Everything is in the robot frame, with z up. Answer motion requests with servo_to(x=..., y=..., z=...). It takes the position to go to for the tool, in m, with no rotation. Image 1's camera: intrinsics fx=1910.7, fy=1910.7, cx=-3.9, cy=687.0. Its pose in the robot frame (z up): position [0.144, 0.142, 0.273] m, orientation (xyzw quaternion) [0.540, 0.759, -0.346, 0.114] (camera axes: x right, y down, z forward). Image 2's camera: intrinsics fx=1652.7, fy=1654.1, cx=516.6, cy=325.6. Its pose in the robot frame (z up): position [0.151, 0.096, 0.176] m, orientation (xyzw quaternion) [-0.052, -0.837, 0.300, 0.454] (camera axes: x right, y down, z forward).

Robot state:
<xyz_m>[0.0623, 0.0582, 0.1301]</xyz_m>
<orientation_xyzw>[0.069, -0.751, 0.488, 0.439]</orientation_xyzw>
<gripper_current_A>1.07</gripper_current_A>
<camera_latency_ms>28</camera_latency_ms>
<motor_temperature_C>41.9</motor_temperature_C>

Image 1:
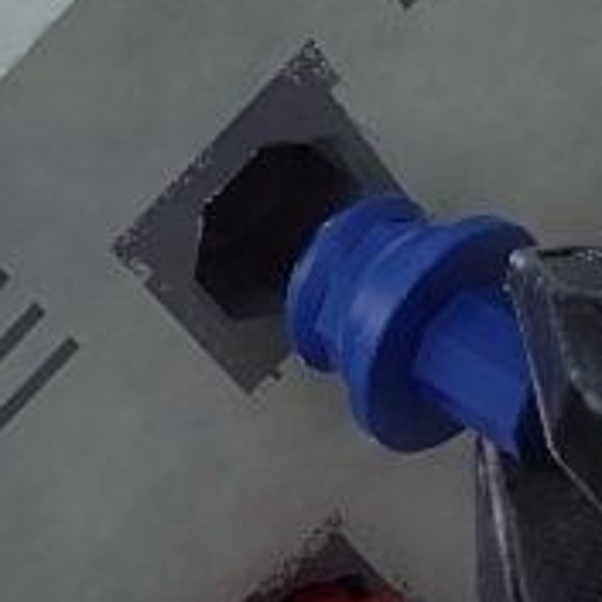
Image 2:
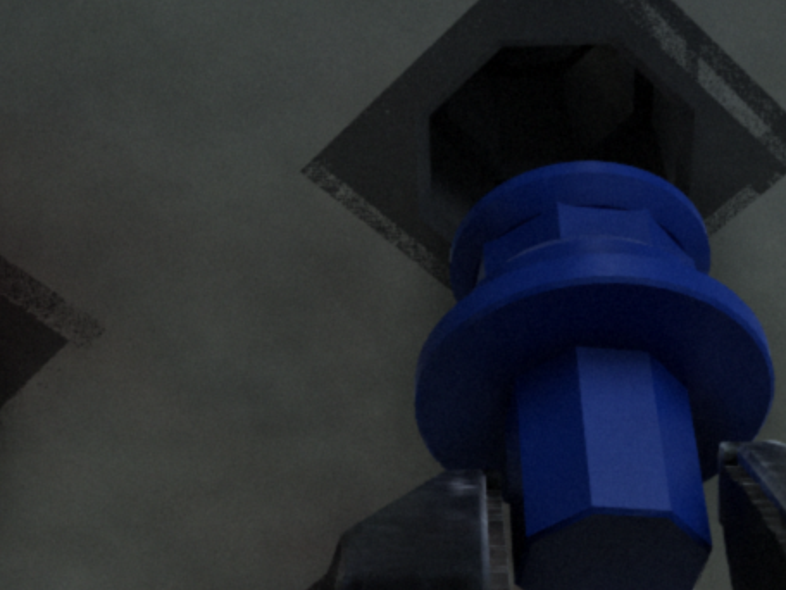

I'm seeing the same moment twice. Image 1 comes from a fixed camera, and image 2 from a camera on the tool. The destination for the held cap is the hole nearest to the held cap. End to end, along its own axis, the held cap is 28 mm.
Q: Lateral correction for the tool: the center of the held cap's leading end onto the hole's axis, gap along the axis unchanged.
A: servo_to(x=0.0629, y=0.0579, z=0.1297)
